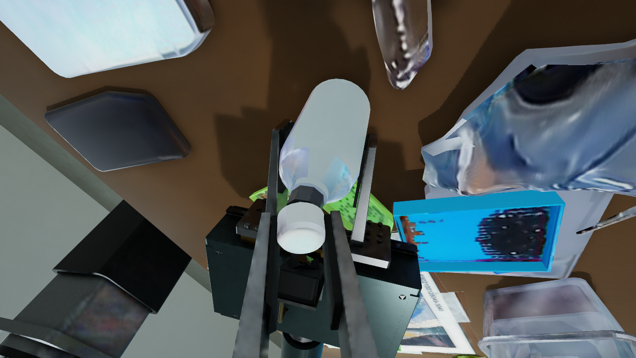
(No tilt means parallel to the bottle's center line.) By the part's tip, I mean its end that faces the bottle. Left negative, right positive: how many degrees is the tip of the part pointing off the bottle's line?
-17°
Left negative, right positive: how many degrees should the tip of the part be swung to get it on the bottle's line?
17°
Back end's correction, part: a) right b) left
b
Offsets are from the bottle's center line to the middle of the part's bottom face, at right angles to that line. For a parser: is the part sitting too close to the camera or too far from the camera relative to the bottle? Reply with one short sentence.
It is too far from the camera.
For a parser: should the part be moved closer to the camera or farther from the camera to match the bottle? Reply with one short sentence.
It should be moved closer to the camera.
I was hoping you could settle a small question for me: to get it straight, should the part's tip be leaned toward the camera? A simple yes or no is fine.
Yes
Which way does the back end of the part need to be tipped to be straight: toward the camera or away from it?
The back end needs to be tipped away from the camera.
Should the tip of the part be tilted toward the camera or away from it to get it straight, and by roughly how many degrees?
Toward the camera, 6°
